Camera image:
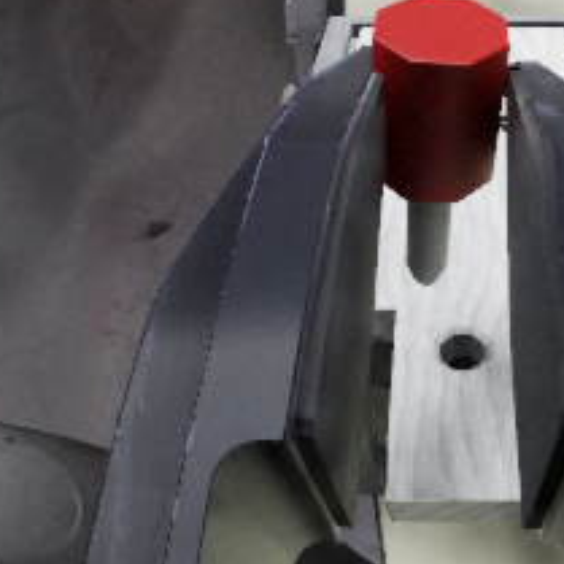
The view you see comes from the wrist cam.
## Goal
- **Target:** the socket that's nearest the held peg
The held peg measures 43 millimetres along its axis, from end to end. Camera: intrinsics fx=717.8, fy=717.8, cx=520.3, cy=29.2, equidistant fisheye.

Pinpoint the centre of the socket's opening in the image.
[462, 348]

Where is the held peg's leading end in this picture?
[425, 279]

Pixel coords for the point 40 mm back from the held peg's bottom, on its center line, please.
[439, 48]

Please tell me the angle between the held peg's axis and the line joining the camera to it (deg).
40°

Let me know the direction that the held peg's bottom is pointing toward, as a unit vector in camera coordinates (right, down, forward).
[-0.12, 0.86, 0.49]

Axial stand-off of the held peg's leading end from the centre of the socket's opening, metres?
0.0150 m

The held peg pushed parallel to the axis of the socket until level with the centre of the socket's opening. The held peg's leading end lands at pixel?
[431, 337]

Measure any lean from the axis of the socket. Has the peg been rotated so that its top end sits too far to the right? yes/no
yes

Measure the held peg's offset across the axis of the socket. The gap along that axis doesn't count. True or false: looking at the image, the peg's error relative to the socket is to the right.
False

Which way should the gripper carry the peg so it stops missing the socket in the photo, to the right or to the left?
It should carry it to the right.

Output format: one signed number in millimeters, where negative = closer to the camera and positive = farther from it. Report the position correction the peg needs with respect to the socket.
-2.6

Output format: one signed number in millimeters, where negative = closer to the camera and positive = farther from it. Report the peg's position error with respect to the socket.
2.6
